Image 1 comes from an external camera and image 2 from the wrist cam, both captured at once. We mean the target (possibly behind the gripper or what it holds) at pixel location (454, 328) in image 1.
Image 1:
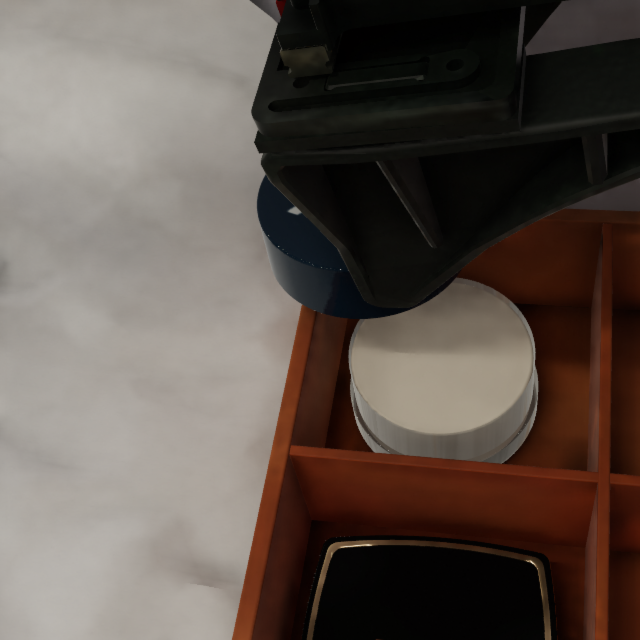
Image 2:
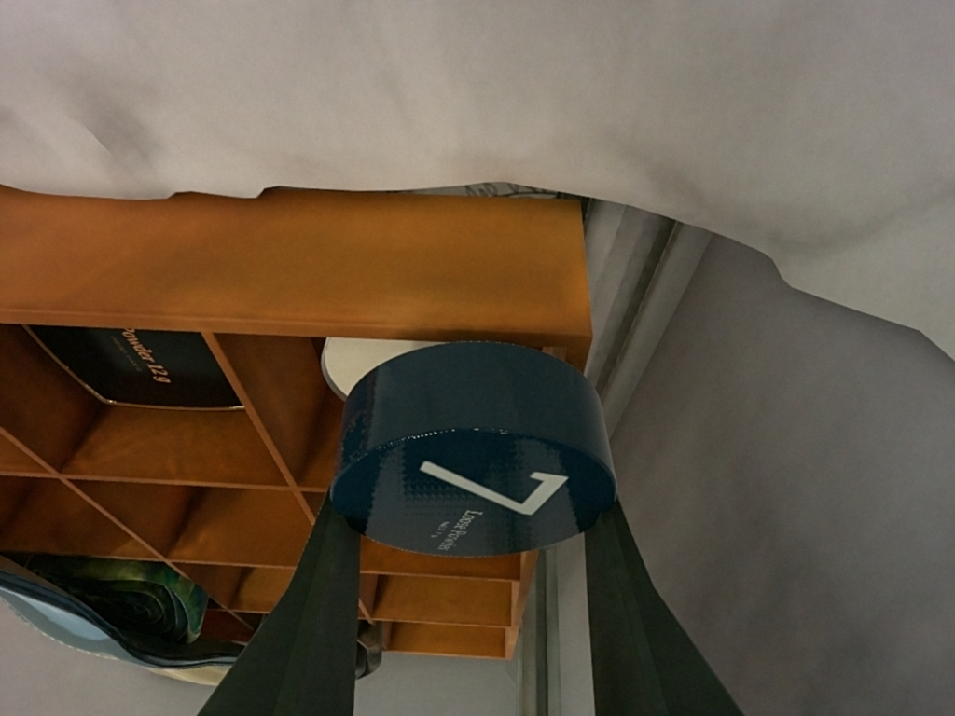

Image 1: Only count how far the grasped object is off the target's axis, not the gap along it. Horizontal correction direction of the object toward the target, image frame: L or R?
R
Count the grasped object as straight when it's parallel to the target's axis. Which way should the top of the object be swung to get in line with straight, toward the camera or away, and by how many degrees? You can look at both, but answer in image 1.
Toward the camera, 5°
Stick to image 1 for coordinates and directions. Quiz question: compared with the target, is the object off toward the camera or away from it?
Away from it
